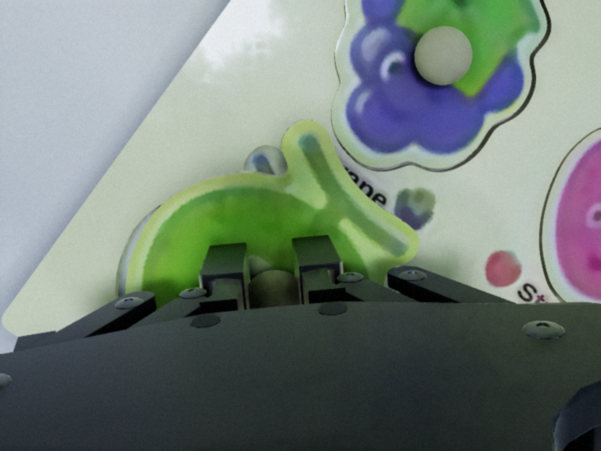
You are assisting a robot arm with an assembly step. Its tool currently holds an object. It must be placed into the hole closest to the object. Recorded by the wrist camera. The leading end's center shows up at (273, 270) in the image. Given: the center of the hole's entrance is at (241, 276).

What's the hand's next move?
Move the object 0.007 m left and 0.008 m toward the bottom of the picture. Then push it straight in.
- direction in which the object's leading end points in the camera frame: [-0.06, -0.20, 0.98]
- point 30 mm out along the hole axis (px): (238, 313)
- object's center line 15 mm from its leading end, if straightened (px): (275, 289)
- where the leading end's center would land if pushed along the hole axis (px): (270, 245)
